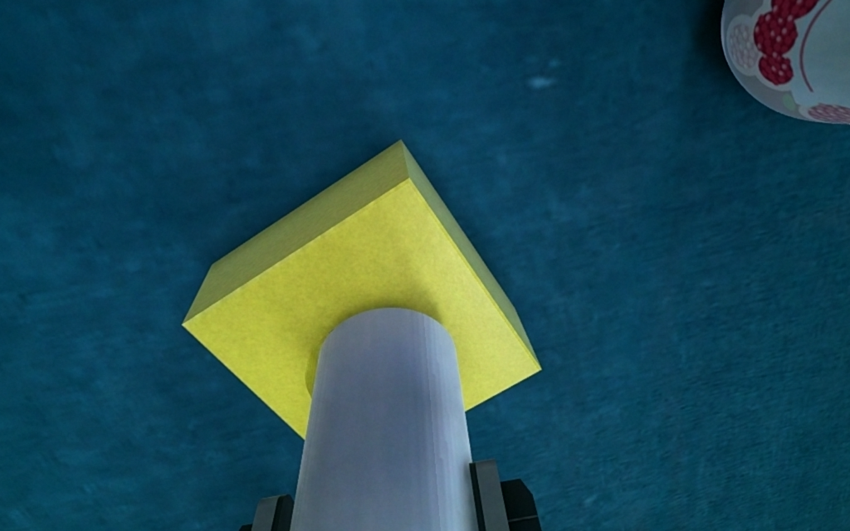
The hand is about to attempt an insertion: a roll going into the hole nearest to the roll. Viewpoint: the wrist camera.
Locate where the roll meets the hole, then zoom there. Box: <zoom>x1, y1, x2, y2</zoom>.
<zoom>210, 81, 660, 531</zoom>
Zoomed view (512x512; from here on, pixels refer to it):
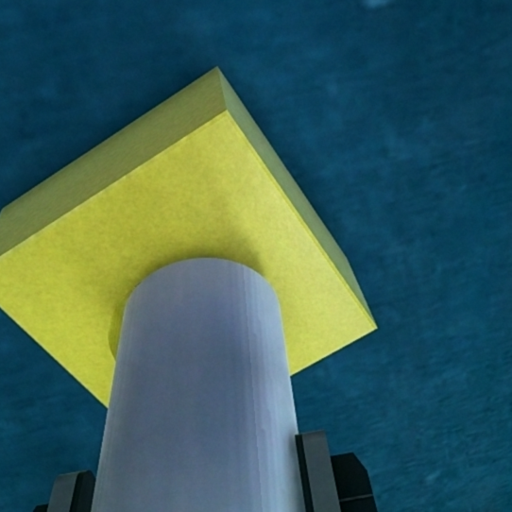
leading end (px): (202, 319)
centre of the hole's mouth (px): (188, 332)
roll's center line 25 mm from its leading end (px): (201, 382)
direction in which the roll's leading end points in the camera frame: [-0.05, -0.53, 0.85]
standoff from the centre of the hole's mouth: 11.1 mm
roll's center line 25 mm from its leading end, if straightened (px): (205, 377)
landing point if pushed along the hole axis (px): (200, 298)
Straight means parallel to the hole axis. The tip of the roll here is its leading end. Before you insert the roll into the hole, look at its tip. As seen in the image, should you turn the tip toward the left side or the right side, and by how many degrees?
The left side, 2.6 degrees
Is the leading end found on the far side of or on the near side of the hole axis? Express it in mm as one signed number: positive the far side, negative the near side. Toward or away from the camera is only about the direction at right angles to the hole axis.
-13.4
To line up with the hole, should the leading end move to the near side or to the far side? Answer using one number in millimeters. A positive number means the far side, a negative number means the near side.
13.4
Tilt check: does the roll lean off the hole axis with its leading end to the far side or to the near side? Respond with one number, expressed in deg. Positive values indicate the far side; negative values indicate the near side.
-4.0
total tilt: 4.8°
